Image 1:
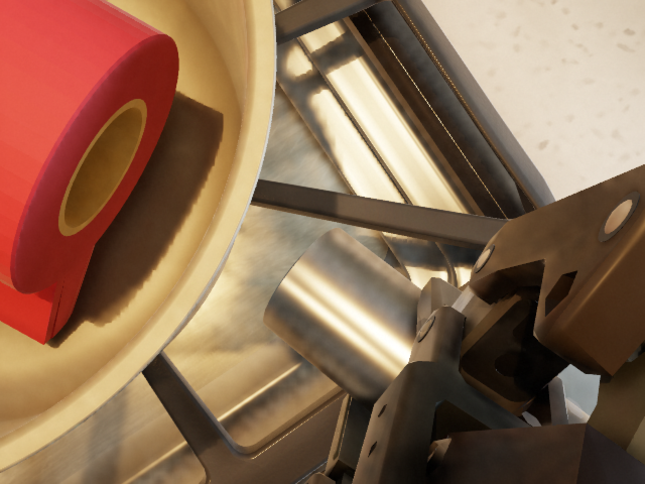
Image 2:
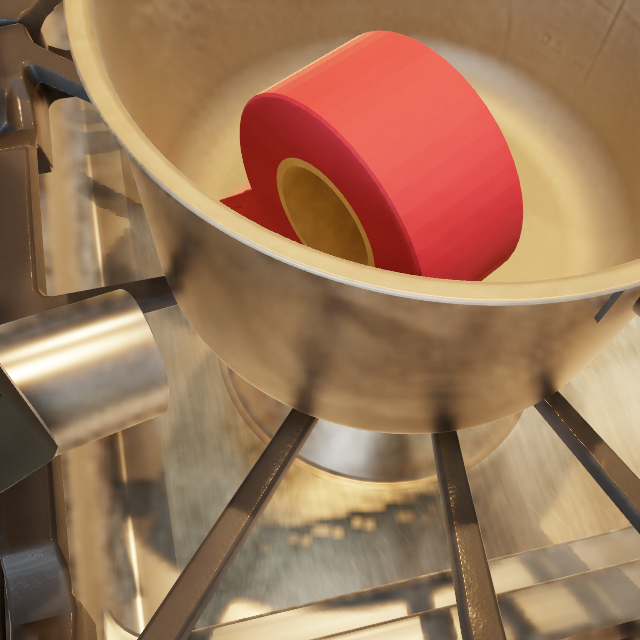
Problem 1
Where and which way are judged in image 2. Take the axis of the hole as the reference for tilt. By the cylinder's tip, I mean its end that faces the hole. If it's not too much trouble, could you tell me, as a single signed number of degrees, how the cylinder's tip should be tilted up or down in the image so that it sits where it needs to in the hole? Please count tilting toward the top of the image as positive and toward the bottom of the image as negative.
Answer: +15°
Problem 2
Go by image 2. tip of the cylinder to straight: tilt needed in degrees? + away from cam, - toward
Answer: -8°
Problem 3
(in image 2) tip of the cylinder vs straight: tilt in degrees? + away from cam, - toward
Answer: +8°
